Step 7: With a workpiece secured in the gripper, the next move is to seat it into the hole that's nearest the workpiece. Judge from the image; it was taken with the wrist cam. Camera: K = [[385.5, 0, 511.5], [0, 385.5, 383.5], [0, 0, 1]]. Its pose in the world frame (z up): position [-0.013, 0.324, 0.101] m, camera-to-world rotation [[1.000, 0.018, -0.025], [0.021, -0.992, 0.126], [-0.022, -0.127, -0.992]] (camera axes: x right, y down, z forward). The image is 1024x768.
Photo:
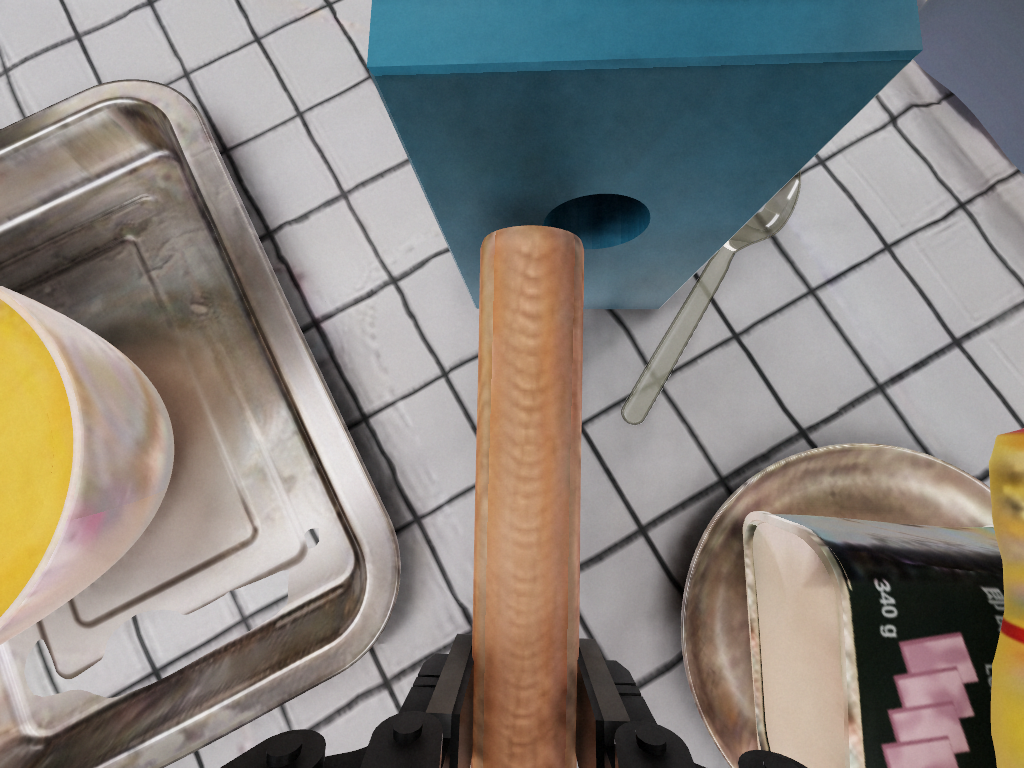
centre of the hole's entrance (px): [595, 225]
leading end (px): [531, 242]
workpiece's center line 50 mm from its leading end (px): [527, 442]
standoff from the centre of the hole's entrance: 5.7 mm
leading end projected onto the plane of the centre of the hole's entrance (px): [532, 220]
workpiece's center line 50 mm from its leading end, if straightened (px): [528, 445]
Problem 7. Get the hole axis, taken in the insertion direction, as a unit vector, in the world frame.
[0.00, 1.00, 0.00]
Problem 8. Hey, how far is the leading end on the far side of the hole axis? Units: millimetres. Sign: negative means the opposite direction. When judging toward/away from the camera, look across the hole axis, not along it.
-3.6
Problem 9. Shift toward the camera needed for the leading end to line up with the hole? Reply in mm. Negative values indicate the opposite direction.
-3.6
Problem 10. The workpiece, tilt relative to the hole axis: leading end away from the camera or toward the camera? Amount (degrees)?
toward, 8°
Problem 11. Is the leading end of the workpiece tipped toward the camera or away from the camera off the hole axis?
toward
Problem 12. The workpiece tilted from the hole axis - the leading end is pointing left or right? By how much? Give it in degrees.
right, 1°
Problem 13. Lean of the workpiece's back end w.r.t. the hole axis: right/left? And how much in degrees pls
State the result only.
left, 1°
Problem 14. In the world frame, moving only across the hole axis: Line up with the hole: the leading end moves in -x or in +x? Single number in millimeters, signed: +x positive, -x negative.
16.2
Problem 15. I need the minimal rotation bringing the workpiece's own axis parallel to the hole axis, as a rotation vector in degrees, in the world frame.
[-8, 0, 0]
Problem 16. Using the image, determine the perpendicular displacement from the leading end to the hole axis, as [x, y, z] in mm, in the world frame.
[16.2, 0.0, -1.8]
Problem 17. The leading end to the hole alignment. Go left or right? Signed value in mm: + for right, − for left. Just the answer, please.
15.9
